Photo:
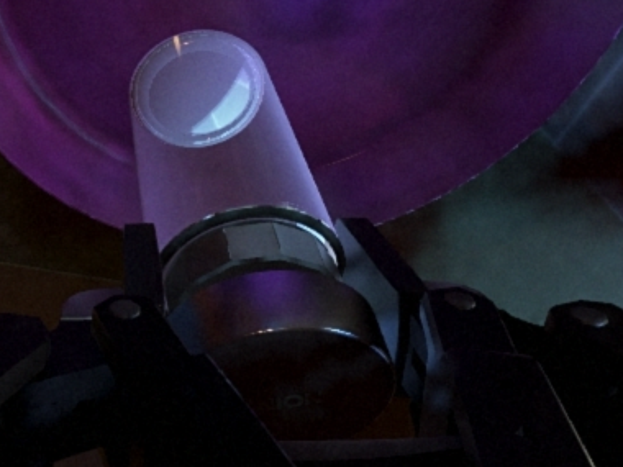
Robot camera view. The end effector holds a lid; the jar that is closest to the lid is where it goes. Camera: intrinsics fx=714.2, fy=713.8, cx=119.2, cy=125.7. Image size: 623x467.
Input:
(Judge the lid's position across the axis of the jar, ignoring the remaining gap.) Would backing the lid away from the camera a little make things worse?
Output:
No
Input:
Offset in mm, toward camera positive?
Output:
2.3 mm
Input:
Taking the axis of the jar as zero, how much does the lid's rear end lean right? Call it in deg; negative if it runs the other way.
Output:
-2
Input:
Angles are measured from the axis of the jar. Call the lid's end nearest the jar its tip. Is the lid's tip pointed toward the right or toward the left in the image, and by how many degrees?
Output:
Toward the right, 2°
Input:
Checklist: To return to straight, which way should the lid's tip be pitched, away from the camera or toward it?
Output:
The tip should be pitched 2° away from the camera.
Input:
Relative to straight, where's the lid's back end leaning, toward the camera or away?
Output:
It's leaning away from the camera.
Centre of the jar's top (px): [258, 318]
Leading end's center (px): [264, 343]
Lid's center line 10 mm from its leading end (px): [275, 388]
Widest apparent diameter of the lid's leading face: 223 px
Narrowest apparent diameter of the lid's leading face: 131 px
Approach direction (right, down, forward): [-0.05, -0.58, 0.81]
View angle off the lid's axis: 56 degrees
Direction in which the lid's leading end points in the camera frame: [-0.03, -0.61, 0.79]
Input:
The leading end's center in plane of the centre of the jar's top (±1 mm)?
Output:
No
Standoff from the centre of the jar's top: 7.8 mm
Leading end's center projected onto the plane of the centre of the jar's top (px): [256, 311]
